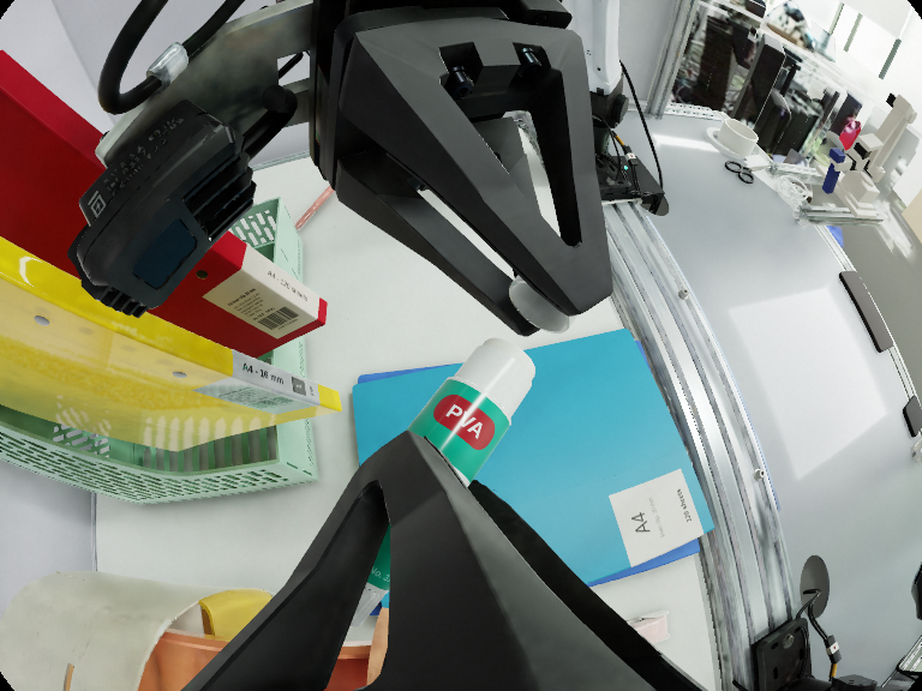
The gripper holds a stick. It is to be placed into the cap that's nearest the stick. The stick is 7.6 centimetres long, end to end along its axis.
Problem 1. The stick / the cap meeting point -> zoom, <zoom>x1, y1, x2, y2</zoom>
<zoom>390, 220, 670, 500</zoom>
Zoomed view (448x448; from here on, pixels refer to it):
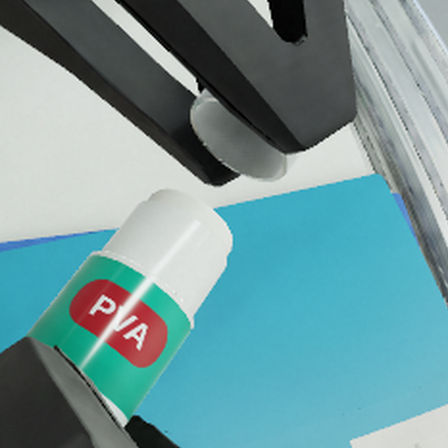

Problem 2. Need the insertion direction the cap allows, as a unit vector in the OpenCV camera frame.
[0.62, -0.72, 0.32]

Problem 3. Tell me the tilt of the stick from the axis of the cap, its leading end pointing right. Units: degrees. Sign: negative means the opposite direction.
-2

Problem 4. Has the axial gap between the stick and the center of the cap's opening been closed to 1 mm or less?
No

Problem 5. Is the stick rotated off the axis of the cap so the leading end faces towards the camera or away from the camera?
Away

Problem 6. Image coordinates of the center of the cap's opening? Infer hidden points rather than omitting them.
[237, 141]

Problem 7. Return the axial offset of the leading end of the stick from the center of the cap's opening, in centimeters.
1.48

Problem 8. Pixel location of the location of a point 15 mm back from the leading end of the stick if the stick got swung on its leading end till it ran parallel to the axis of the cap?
[136, 290]

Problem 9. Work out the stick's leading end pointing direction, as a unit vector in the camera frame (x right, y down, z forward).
[0.57, -0.71, 0.40]

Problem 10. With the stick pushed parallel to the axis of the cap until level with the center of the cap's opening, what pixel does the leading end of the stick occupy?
[242, 157]

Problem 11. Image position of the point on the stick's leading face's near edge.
[207, 201]

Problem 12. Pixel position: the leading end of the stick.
[193, 219]
